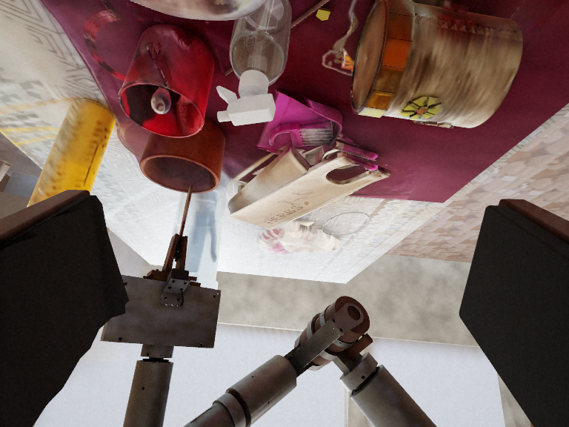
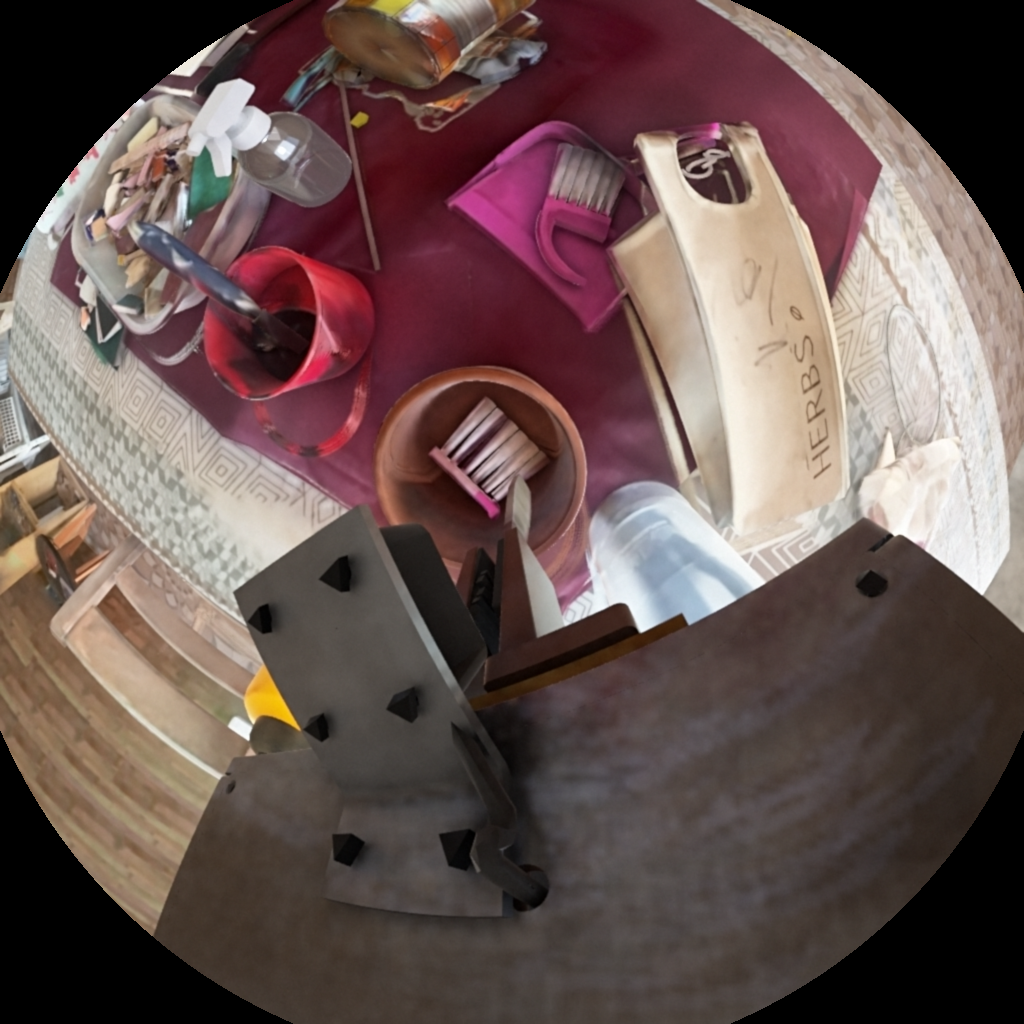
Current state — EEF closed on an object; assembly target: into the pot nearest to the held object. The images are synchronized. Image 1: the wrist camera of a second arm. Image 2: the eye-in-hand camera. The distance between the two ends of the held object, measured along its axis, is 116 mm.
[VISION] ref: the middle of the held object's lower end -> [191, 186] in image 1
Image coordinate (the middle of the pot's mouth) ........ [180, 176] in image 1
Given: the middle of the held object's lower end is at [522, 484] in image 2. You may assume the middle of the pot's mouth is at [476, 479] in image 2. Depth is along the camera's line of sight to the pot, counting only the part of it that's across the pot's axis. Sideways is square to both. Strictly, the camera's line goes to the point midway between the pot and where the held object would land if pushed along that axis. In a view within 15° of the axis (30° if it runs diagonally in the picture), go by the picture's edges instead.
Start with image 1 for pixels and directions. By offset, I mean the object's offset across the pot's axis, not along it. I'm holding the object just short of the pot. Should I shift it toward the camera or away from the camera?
I should shift it toward the camera.
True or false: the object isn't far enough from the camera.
False
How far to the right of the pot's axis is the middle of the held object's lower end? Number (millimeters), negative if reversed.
20
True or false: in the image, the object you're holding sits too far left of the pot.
False
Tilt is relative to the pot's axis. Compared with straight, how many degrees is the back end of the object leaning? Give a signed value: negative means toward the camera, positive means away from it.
-3.7°
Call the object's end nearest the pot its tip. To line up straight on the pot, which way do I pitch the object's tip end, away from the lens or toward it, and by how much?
Toward the lens, 3.7°
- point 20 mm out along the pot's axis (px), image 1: [178, 187]
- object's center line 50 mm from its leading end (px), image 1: [185, 213]
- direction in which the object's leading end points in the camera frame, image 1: [0.06, -0.89, 0.44]
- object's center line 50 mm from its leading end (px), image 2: [518, 518]
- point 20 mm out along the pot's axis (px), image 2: [471, 492]
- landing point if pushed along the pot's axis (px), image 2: [522, 480]
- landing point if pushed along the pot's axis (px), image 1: [191, 183]
